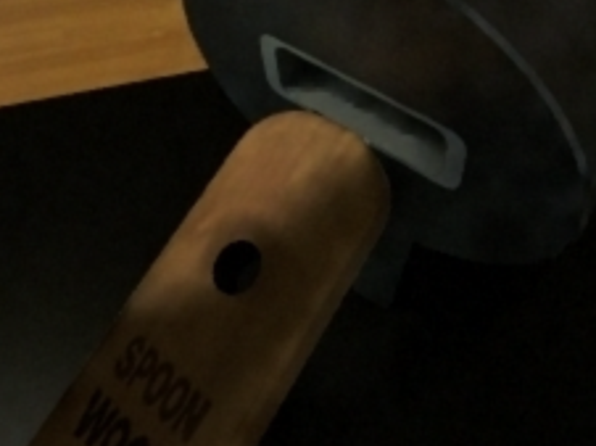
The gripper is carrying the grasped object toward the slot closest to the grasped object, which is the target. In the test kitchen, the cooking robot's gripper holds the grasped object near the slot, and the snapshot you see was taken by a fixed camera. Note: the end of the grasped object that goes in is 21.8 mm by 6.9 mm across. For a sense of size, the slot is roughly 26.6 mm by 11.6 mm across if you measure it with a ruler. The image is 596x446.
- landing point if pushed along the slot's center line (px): (356, 111)
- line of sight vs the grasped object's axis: 76°
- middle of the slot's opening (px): (356, 110)
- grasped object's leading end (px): (342, 129)
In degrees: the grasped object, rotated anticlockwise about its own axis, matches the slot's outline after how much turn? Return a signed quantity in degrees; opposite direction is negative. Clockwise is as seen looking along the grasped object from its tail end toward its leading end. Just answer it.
-12
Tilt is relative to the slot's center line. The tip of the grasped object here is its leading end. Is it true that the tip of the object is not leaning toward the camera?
No
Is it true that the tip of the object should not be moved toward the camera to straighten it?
Yes
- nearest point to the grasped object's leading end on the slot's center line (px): (342, 129)
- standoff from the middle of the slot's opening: 3 mm
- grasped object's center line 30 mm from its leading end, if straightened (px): (187, 334)
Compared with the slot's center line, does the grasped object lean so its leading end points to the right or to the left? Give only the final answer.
left
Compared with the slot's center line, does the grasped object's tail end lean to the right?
yes
